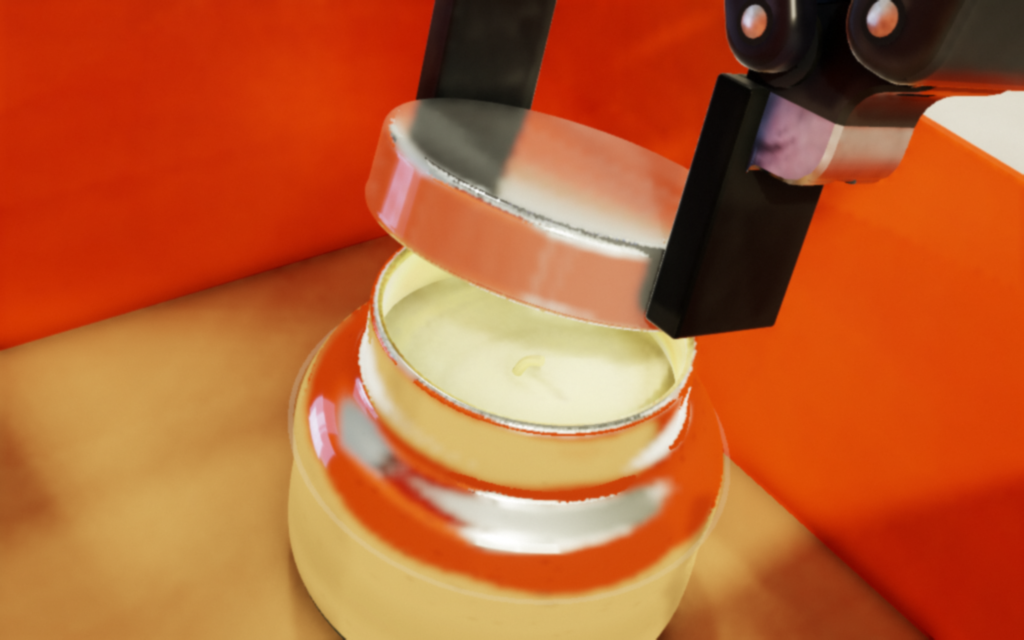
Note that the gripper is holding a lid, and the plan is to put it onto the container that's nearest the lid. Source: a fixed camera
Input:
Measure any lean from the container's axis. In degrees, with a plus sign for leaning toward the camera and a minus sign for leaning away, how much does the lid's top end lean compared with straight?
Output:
-15°
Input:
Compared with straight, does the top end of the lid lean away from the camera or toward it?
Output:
away
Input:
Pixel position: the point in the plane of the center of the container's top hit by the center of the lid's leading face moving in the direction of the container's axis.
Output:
(533, 310)
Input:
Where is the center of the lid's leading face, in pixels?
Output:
(548, 241)
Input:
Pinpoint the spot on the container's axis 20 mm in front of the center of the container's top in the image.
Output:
(558, 219)
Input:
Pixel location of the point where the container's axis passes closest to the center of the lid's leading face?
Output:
(553, 243)
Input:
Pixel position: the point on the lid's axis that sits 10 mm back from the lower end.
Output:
(567, 186)
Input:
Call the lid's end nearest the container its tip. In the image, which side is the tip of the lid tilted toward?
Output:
Left
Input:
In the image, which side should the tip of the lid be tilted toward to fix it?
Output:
Right
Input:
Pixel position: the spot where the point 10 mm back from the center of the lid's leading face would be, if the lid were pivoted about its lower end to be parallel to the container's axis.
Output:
(559, 191)
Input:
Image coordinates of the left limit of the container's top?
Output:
(373, 276)
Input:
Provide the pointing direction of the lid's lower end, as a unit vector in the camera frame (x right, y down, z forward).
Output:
[-0.29, 0.87, 0.39]
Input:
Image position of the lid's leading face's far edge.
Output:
(556, 186)
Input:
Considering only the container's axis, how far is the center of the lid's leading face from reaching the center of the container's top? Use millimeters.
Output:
15 mm
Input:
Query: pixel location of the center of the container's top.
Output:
(537, 312)
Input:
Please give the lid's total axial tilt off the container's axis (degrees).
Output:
16 degrees
